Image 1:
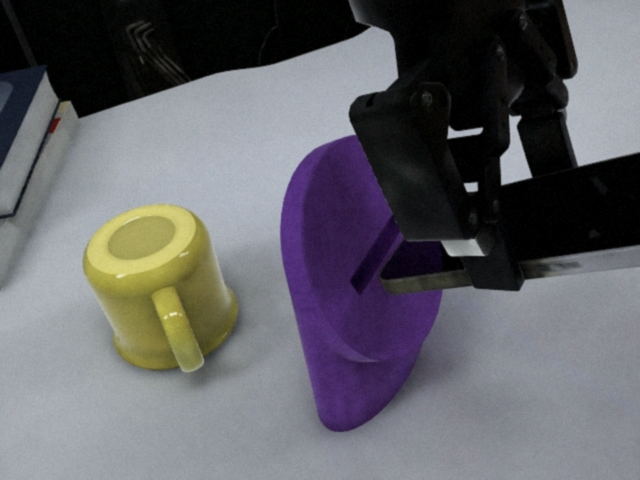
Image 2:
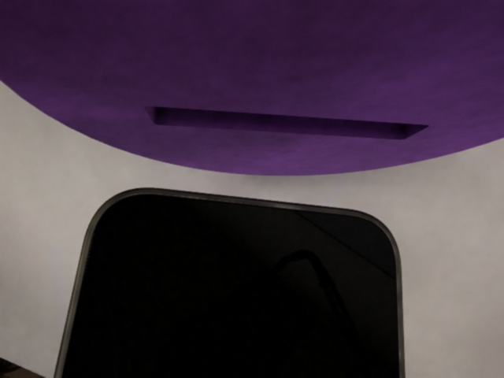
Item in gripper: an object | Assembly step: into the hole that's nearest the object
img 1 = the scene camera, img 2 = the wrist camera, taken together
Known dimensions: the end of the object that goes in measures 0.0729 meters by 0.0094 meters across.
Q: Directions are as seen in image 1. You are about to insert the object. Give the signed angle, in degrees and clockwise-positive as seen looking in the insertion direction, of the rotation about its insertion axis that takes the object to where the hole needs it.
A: -2°

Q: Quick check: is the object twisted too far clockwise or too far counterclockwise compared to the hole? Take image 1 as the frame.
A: clockwise

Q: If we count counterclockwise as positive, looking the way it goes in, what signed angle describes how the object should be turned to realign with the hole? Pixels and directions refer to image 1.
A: 2°

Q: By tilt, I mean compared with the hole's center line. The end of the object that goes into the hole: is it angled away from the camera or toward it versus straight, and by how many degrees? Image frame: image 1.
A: Away from the camera, 5°

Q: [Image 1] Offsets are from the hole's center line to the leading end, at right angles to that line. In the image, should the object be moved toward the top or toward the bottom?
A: Top

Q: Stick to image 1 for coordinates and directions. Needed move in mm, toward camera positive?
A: -8.9 mm
